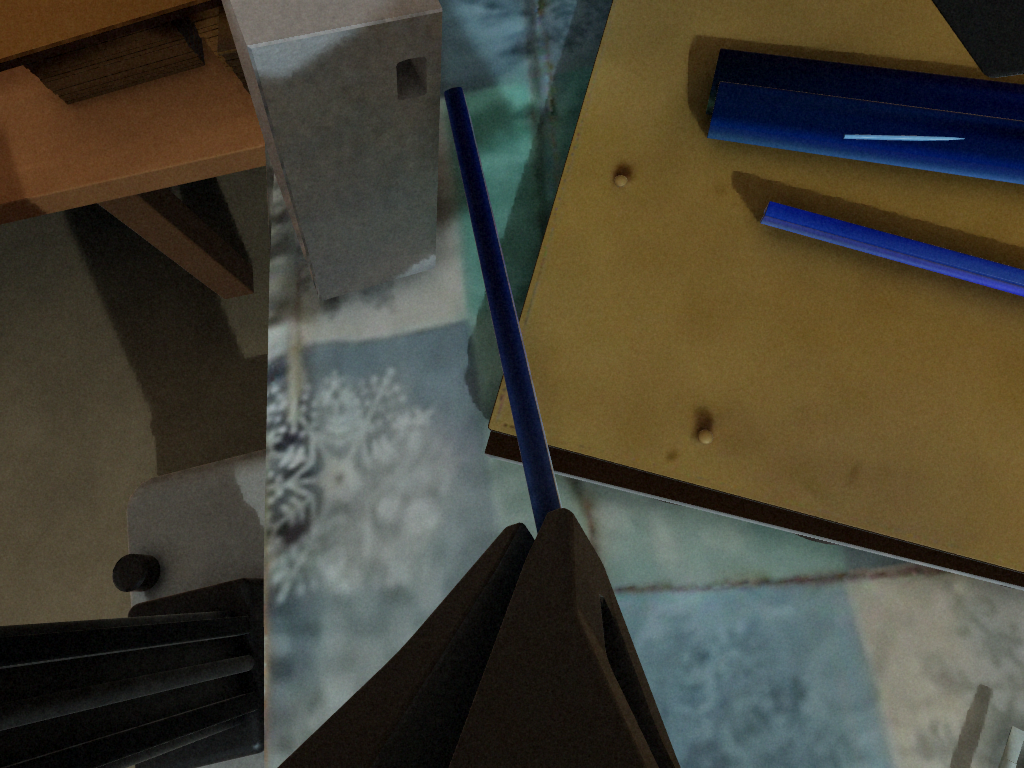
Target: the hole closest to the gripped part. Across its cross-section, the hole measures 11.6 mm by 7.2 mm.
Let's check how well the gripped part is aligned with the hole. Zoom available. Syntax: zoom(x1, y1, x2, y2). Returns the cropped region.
zoom(310, 30, 550, 270)
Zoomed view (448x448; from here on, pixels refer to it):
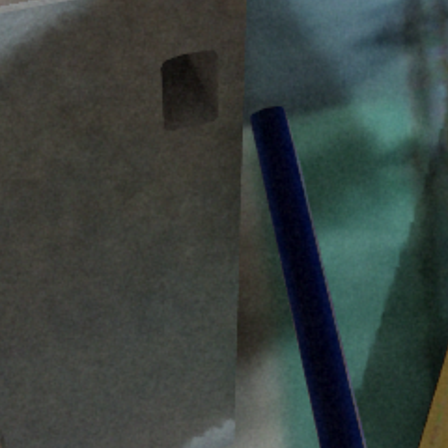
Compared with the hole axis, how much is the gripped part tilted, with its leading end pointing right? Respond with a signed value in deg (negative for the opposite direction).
+9
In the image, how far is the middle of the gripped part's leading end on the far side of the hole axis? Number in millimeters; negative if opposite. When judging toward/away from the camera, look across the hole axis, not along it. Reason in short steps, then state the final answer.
Leading end at (274, 136), hole at (190, 91)
Gap along the axis ≈ 6.1 mm
Pushed straight in, it lands at (256, 100)
Its miss has a component of 38.9 px away from the camera
Scale that way ≈ 5.88 px/mm
Offset = 38.9 / 5.88 = 6.6 mm
Answer: +6.6
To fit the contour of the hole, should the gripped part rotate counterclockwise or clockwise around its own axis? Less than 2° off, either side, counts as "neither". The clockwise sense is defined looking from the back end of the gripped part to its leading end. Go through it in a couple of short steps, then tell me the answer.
Across its leading end, its midline runs from (256, 140) to (291, 131)
Matched to the hole, that would run from (256, 137) to (291, 135)
So it's rolled about 15° counterclockwise
Answer: Clockwise
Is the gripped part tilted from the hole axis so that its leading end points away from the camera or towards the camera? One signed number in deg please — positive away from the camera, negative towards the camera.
+11
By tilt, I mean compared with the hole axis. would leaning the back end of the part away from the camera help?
yes
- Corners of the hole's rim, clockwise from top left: (160, 58), (217, 46), (217, 120), (164, 132)
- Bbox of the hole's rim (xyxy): [160, 46, 217, 132]
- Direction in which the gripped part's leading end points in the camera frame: [-0.19, -0.86, 0.47]
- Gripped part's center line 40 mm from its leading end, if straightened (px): (397, 392)
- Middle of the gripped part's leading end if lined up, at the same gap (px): (207, 127)
